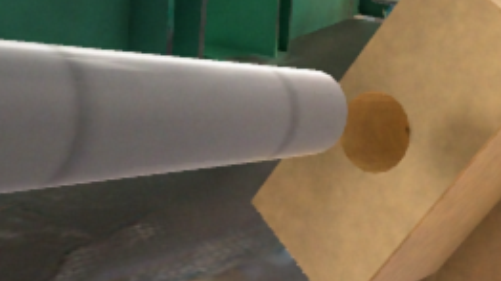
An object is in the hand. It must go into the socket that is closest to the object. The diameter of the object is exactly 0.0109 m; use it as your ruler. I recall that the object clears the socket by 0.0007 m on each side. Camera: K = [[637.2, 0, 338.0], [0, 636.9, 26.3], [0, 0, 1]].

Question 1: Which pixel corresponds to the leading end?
(313, 111)
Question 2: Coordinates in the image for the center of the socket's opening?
(373, 131)
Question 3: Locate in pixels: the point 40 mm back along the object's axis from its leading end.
(47, 114)
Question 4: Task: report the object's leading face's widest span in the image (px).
83 px
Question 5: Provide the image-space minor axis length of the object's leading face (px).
71 px
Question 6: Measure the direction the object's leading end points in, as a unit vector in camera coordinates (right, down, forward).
[0.48, 0.11, 0.87]
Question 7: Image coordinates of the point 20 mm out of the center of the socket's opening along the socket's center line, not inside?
(294, 135)
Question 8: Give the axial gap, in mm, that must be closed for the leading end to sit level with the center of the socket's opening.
15.6 mm
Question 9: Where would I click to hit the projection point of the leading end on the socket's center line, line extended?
(314, 134)
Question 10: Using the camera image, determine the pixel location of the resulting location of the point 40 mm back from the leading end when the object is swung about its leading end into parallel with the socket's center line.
(25, 110)
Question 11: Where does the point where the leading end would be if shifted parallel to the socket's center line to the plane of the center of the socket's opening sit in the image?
(372, 111)
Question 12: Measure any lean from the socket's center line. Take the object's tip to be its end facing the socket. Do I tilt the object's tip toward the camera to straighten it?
Yes.
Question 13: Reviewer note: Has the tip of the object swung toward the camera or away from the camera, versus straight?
The tip has swung 4° away from the camera.
